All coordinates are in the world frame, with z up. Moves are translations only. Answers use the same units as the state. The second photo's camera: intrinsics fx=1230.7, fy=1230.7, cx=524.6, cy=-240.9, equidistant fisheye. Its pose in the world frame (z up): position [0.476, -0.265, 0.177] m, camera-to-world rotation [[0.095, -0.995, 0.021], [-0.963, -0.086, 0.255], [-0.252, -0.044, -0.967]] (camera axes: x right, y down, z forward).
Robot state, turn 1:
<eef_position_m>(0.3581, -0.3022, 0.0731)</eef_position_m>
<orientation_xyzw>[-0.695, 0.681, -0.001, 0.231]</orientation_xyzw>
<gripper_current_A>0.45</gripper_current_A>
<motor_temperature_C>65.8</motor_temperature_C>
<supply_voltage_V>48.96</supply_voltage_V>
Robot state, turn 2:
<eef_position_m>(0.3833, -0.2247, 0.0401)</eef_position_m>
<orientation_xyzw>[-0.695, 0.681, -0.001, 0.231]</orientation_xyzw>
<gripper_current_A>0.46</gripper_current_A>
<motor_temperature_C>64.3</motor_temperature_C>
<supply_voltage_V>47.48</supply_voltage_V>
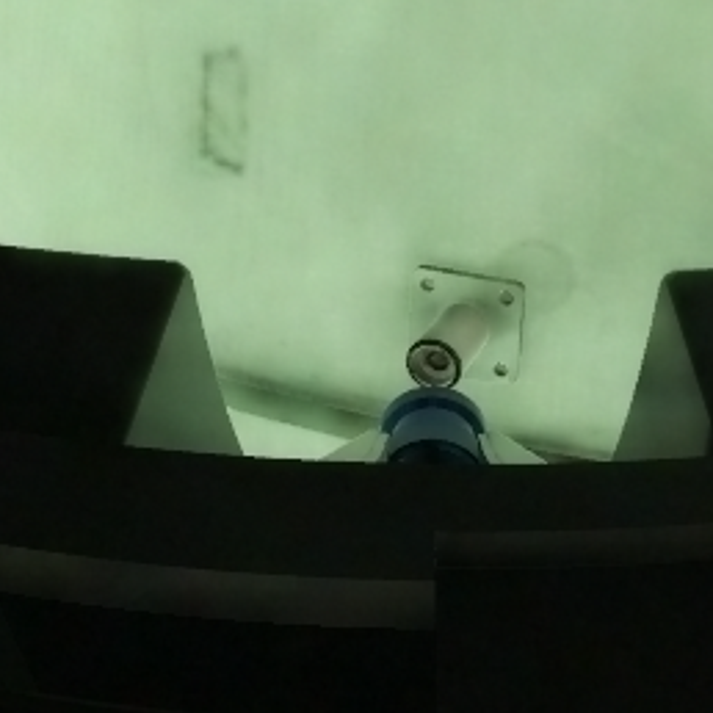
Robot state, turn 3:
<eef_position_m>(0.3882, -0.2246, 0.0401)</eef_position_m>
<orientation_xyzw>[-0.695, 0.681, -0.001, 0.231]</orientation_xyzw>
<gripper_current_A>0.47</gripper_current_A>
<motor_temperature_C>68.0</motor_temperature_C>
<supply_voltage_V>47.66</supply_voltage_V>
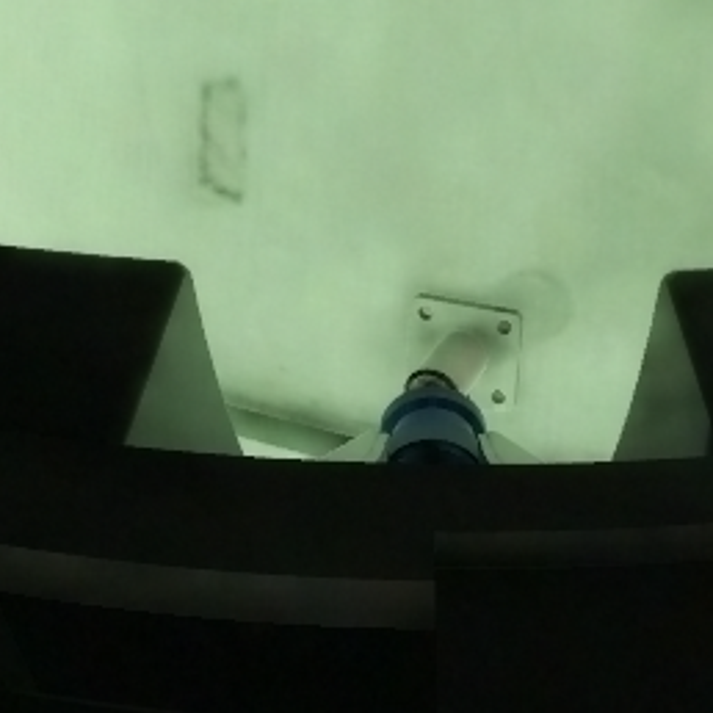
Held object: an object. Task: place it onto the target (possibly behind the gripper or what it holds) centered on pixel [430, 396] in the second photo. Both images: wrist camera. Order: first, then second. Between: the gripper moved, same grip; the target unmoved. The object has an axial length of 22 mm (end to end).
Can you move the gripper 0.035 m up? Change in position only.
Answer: (0.0000, 0.0000, 0.0350)
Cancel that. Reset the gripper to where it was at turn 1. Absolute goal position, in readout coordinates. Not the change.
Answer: (0.3581, -0.3022, 0.0731)
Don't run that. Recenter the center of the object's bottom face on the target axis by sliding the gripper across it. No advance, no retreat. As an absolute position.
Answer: (0.3879, -0.2210, 0.0401)
